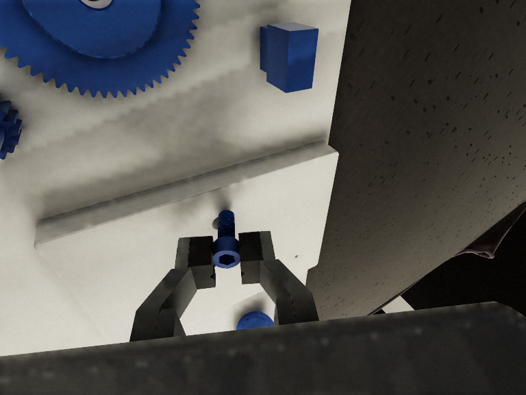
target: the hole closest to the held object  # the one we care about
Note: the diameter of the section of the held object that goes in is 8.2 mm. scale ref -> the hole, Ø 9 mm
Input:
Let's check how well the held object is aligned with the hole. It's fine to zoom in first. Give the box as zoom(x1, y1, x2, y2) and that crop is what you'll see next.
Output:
zoom(190, 170, 290, 270)
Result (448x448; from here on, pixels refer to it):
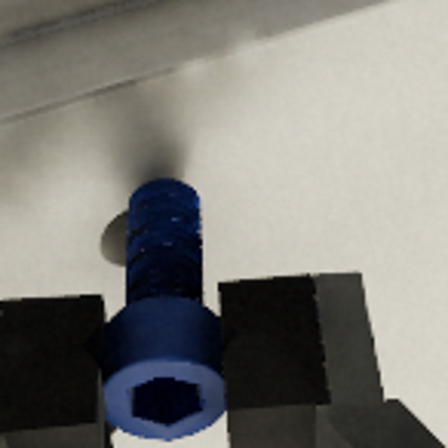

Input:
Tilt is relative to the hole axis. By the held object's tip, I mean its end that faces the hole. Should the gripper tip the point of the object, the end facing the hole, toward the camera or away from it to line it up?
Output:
Toward the camera

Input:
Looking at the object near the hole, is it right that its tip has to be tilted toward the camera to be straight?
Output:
Yes

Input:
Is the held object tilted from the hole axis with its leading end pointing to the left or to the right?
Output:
right

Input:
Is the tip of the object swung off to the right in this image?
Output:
Yes.

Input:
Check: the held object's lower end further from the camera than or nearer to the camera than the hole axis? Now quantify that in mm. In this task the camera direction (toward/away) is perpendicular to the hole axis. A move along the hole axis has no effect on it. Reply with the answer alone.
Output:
nearer, 5 mm
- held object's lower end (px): (164, 202)
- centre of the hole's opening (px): (137, 236)
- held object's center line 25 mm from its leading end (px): (164, 373)
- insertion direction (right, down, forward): [-0.47, -0.56, 0.68]
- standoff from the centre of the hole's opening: 3 mm
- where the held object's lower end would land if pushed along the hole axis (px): (155, 188)
